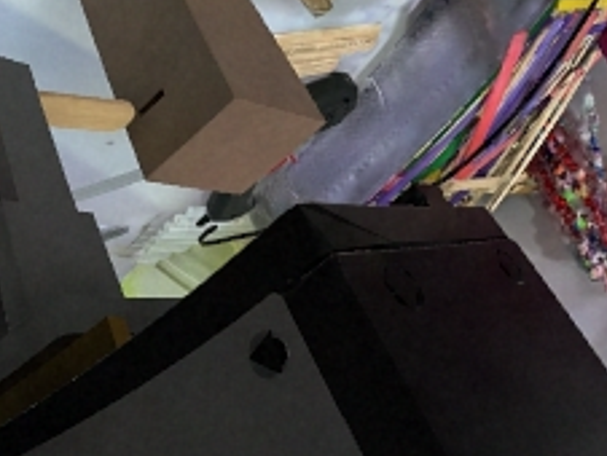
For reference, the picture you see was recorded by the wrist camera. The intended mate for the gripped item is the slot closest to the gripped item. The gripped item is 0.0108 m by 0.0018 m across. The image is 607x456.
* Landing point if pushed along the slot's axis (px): [138, 119]
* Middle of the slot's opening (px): [151, 103]
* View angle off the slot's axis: 48°
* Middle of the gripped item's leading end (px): [131, 117]
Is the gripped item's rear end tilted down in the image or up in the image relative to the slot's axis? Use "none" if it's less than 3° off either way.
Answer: Down
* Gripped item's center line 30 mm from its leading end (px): [47, 109]
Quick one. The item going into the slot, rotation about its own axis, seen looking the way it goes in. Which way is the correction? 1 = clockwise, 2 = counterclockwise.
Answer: 1
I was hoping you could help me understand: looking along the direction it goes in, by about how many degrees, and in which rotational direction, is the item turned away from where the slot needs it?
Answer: 11° counterclockwise
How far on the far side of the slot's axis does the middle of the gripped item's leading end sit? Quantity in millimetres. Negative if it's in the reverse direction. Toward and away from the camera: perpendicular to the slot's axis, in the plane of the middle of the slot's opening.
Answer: 4
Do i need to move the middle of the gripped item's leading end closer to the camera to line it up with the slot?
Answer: Yes
